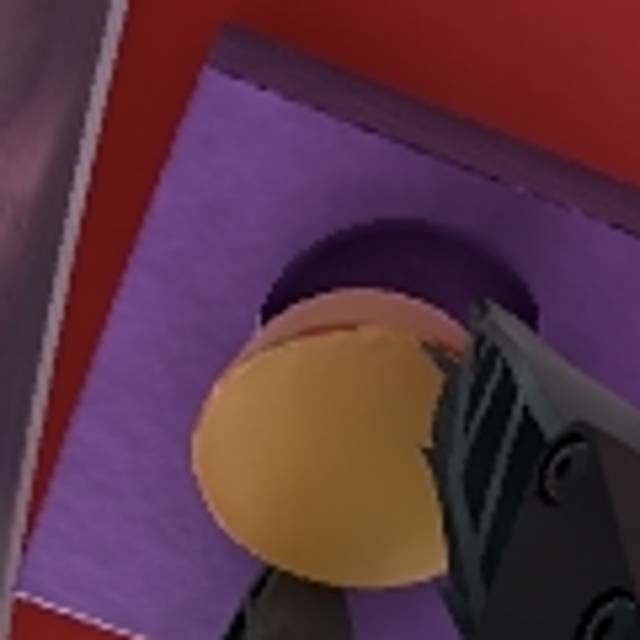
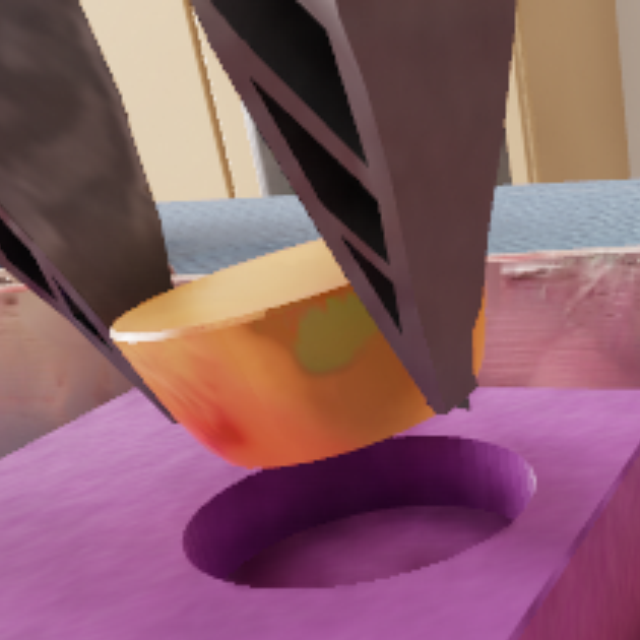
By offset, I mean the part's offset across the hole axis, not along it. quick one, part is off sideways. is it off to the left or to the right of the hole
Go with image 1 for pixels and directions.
to the left
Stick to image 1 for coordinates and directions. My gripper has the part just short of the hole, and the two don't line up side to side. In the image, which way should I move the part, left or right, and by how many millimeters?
Right, 4.4 mm
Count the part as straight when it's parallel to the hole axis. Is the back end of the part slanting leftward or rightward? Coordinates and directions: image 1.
It slants leftward.
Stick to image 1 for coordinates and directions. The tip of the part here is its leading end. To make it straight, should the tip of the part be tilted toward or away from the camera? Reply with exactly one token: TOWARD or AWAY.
AWAY
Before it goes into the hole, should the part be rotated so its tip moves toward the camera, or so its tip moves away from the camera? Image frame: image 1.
It should be rotated so its tip moves away from the camera.
